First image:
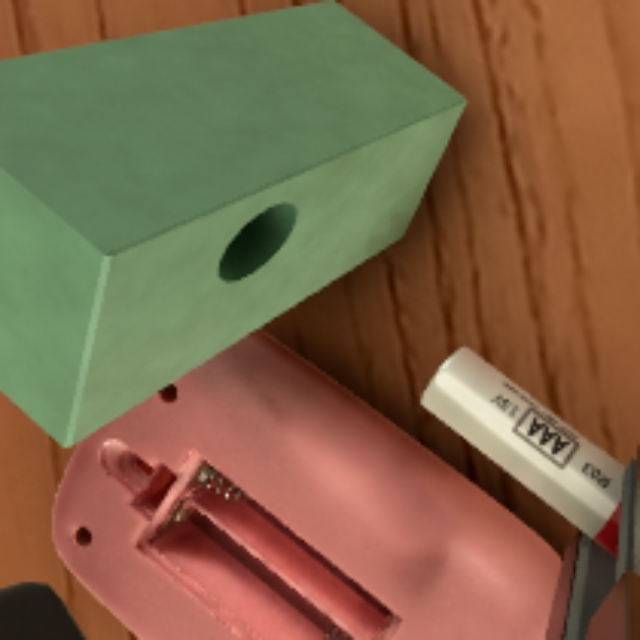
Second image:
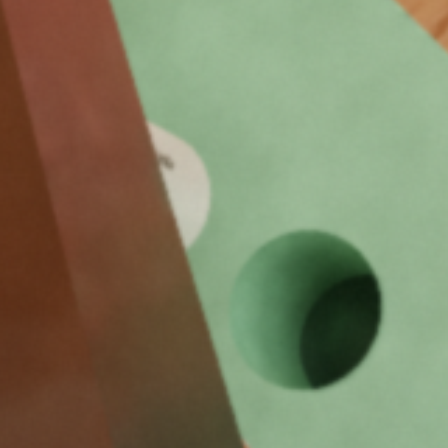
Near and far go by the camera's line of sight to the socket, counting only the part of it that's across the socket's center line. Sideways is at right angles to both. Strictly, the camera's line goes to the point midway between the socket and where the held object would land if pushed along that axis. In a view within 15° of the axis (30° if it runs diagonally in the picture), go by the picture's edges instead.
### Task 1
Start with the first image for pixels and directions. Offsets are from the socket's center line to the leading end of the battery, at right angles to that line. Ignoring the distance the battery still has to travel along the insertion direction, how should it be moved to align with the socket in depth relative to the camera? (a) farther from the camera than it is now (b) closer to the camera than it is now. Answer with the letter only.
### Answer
b
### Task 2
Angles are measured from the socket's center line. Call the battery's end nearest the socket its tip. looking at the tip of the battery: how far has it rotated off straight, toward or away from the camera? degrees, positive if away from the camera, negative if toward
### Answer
+3°
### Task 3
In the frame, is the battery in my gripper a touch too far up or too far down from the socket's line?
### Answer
up
